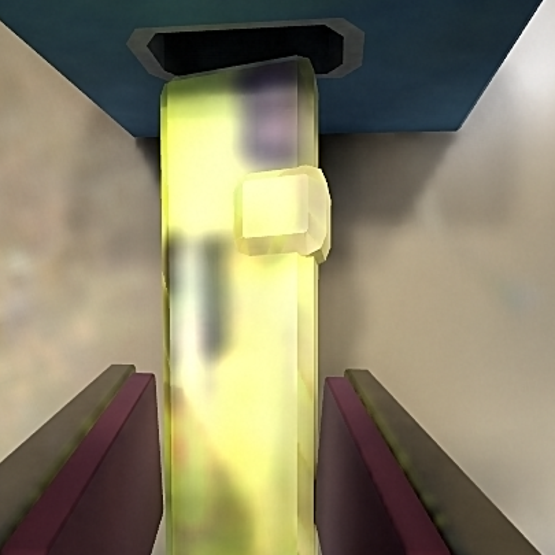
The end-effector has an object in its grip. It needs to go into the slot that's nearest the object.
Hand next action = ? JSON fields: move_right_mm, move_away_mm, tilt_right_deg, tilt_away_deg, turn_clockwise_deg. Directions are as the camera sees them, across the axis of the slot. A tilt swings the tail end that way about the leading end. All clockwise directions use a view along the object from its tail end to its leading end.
{"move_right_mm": 1.2, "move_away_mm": -2.4, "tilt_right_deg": -1, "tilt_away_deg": 12, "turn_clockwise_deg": 5}
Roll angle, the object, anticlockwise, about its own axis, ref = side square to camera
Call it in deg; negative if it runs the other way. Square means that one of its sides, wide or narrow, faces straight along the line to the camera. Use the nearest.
16
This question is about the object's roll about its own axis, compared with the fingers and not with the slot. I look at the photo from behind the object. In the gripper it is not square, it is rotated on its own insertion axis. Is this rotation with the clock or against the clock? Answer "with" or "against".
against
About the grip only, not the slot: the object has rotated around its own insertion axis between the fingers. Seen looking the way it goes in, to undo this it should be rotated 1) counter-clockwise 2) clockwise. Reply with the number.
2
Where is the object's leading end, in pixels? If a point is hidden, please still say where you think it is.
(239, 78)
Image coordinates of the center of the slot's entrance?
(247, 54)
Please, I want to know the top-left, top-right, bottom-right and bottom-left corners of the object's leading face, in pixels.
(158, 72), (309, 45), (316, 83), (179, 105)
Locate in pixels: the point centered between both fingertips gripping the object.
(239, 446)
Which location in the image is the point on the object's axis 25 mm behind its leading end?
(239, 239)
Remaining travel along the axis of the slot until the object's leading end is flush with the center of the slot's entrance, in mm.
2.1 mm
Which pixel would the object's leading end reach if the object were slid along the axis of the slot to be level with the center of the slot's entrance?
(239, 62)
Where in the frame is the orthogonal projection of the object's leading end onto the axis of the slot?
(246, 71)
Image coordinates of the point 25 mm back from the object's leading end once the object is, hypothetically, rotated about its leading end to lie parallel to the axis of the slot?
(235, 247)
